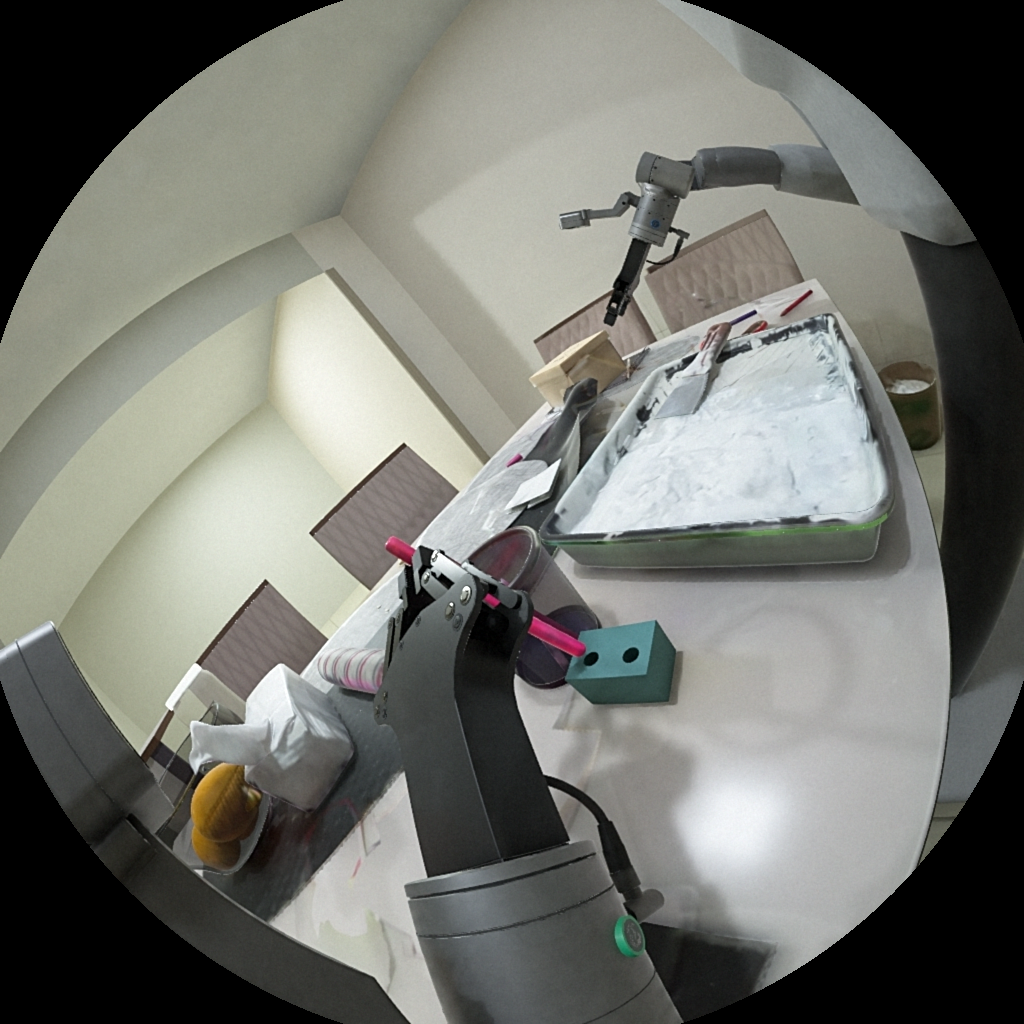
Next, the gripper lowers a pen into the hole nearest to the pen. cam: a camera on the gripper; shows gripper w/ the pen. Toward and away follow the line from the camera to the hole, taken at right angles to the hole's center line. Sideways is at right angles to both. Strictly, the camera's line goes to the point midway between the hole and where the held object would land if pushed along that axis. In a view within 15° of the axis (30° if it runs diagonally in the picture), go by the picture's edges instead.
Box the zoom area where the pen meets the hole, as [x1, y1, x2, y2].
[510, 580, 610, 680]
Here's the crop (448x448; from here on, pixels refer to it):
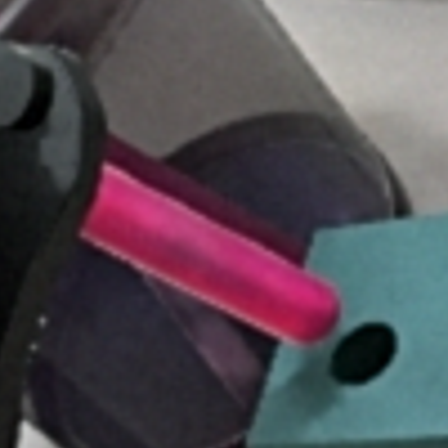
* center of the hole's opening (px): [363, 354]
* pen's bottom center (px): [323, 319]
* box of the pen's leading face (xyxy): [302, 290, 345, 348]
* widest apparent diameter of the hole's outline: 79 px
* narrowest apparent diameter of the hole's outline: 54 px
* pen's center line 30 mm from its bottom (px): [153, 232]
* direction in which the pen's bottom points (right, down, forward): [0.82, 0.53, 0.23]
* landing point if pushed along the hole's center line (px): [349, 346]

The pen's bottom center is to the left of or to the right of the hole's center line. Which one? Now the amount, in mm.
left, 1 mm

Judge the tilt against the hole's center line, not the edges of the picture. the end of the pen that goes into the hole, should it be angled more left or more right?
left

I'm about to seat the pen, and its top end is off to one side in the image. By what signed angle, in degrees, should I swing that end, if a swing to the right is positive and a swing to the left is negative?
16.1°

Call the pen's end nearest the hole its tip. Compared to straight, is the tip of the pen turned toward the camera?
Yes

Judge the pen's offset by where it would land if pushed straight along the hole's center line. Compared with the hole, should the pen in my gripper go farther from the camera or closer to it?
It should go closer to the camera.

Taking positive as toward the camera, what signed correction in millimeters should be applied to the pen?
+3 mm
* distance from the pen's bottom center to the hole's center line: 3 mm
